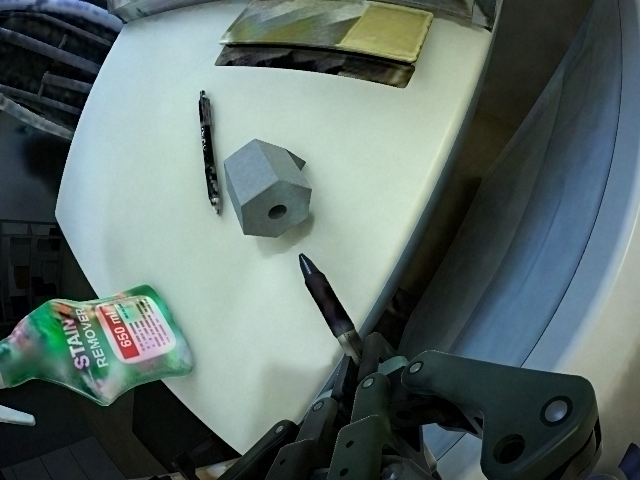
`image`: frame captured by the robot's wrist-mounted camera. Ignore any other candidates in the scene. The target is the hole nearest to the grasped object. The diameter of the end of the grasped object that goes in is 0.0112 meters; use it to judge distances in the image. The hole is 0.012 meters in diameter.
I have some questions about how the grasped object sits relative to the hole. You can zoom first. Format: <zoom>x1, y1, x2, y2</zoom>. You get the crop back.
<zoom>210, 190, 370, 350</zoom>
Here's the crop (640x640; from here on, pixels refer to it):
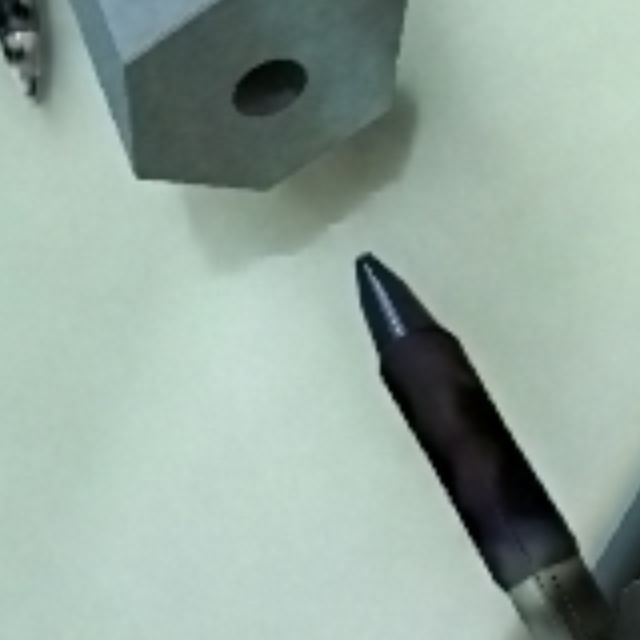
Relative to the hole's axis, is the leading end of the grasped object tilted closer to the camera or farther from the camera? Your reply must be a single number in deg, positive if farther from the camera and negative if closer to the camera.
-4
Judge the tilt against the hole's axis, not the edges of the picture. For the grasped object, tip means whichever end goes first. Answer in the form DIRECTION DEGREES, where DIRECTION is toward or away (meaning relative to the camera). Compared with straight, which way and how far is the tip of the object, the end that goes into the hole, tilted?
toward 4
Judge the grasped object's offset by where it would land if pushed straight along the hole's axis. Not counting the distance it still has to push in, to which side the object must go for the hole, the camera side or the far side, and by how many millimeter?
To the camera side, 2 mm.
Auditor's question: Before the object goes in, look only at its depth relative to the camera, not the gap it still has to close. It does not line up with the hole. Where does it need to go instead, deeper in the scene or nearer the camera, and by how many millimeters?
Nearer the camera, 2 mm
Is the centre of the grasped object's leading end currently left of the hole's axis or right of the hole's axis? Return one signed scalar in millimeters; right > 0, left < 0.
0
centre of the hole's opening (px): [269, 88]
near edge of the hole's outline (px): [257, 65]
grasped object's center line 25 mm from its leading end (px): [449, 415]
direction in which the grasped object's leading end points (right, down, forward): [-0.46, -0.76, 0.45]
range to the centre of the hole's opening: 16.7 cm
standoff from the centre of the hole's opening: 32 mm
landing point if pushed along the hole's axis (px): [277, 95]
